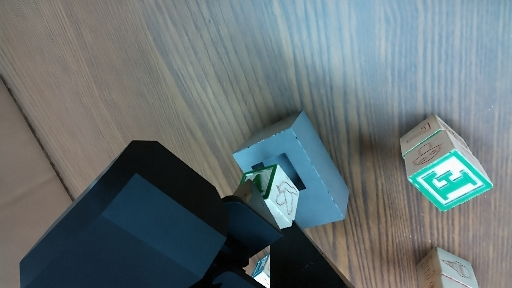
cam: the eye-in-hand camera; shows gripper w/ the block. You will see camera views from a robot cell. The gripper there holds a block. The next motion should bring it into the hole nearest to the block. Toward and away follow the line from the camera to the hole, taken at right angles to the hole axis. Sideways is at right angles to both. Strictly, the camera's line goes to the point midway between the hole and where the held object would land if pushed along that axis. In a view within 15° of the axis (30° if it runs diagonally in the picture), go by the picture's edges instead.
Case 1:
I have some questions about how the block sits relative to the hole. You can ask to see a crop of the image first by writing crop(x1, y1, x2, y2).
crop(200, 80, 340, 220)
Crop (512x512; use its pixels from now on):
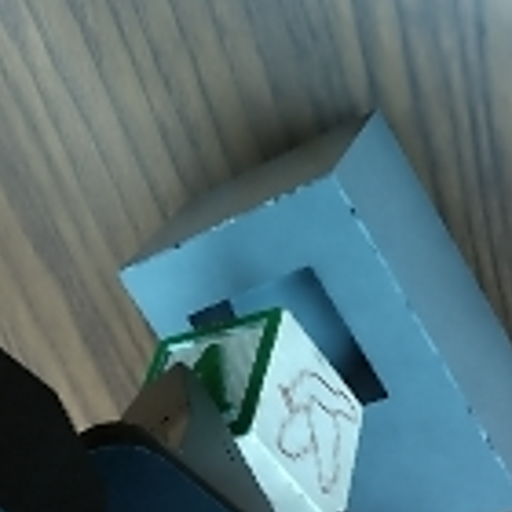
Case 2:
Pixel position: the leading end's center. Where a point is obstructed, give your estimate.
(261, 372)
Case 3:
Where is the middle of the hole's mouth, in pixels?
(285, 355)
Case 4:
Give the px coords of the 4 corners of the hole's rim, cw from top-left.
(185, 316), (310, 264), (390, 396), (263, 438)
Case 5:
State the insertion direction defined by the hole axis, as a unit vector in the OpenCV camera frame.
[0.36, -0.42, 0.83]
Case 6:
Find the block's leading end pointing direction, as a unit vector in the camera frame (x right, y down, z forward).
[0.25, -0.66, 0.71]
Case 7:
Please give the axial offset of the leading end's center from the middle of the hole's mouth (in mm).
22 mm
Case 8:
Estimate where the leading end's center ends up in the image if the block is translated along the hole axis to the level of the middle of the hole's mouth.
(295, 316)
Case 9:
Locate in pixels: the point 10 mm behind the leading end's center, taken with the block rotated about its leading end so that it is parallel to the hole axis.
(244, 400)
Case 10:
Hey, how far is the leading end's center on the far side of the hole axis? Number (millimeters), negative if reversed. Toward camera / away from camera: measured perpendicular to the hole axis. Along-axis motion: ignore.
-10
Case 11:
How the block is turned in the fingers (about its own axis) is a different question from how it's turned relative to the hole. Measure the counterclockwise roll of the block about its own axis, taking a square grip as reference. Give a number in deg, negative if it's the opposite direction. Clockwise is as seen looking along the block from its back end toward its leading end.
-11
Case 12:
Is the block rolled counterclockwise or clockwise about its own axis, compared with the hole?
Clockwise
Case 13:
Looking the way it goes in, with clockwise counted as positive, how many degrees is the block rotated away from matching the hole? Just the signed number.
+4
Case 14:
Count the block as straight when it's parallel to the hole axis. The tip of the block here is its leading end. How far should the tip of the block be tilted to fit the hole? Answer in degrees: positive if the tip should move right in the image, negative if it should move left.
+12°
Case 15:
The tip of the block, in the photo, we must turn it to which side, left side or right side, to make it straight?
right
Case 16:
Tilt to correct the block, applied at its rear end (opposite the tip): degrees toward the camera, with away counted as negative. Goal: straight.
13°
